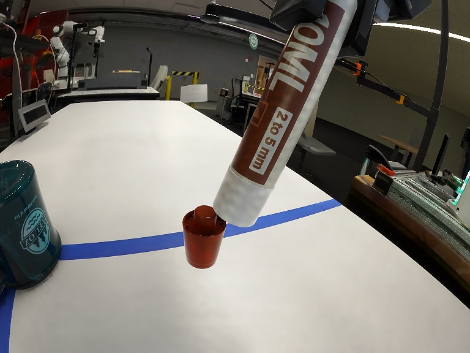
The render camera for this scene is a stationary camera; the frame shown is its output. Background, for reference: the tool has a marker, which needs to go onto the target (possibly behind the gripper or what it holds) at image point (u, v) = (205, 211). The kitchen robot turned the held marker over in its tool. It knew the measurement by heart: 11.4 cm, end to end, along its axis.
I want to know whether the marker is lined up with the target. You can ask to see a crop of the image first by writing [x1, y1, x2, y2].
[150, 130, 280, 260]
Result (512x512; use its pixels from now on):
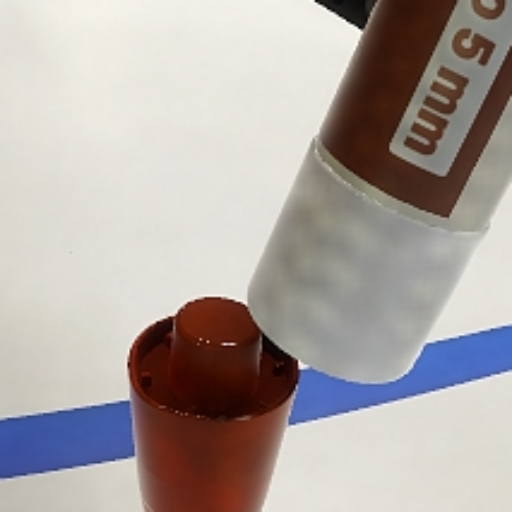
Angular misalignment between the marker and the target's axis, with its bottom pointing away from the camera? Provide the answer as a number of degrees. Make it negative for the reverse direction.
-4.4
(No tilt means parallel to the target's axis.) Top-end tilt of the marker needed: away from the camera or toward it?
The top end needs tilting 4.4° toward the camera.
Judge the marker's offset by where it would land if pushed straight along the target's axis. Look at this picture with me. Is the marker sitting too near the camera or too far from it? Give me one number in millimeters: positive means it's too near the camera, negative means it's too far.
+3 mm
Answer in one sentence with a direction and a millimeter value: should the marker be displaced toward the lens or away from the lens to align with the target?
It should be displaced 3 mm away from the lens.
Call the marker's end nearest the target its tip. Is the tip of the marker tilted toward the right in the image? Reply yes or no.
no
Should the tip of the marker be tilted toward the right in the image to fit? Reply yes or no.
yes
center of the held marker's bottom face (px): (330, 324)
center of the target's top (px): (218, 319)
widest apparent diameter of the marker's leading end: 183 px
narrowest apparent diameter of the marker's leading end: 89 px
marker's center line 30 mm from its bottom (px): (469, 42)
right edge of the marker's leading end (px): (412, 354)
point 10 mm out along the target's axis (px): (228, 235)
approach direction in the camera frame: [-0.16, 0.89, 0.43]
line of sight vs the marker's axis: 61.1°
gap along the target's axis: 3 mm
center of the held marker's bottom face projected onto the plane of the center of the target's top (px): (325, 352)
